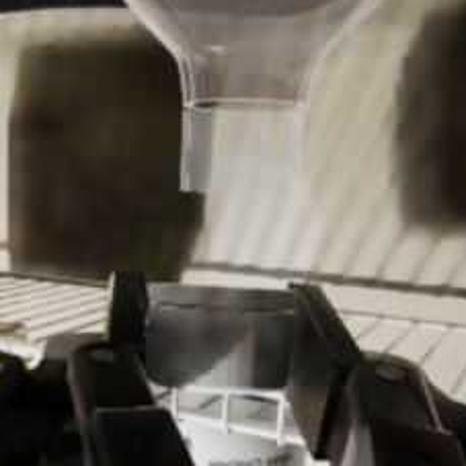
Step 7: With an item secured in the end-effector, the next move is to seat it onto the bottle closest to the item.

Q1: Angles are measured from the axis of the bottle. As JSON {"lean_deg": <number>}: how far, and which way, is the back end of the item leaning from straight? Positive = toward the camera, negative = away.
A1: {"lean_deg": 9}

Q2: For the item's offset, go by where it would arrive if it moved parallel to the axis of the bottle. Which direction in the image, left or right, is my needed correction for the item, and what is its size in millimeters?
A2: Right, 2.3 mm

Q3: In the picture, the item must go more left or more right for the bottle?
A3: More right
